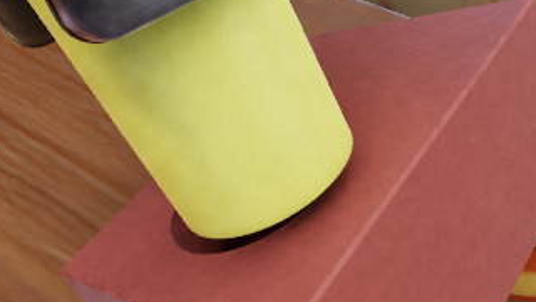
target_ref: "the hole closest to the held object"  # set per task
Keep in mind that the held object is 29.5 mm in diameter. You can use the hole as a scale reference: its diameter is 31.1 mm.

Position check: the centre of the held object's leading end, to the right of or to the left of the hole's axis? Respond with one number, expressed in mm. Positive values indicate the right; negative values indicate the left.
3.4
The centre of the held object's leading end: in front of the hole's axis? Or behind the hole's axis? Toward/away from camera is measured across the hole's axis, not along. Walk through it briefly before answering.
Leading end at (265, 174), hole at (249, 187)
Gap along the axis ≈ 3.0 mm
Pushed straight in, it lands at (274, 189)
Its miss has a component of 14.1 px toward the viewer
Scale that way ≈ 2.94 px/mm
Offset = 14.1 / 2.94 = 4.8 mm
Final answer: in front
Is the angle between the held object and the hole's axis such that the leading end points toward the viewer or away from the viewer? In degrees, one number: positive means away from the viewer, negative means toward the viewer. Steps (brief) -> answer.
If it were straight, the held object would be seen about 62° from end-on
It's seen about 63° from end-on
Its tail end leans 63 - 62 = 1° away from the viewer, so its leading end points toward the viewer
Final answer: -1
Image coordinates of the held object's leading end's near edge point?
(292, 216)
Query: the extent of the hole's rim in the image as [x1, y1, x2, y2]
[170, 130, 335, 254]
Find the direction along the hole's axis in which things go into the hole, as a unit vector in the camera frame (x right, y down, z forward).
[0.46, 0.73, 0.50]
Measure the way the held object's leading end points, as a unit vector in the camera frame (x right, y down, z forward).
[0.47, 0.74, 0.49]
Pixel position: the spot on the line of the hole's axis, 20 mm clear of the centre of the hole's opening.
(188, 88)
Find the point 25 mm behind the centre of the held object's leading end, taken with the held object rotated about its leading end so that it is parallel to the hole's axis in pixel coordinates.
(184, 36)
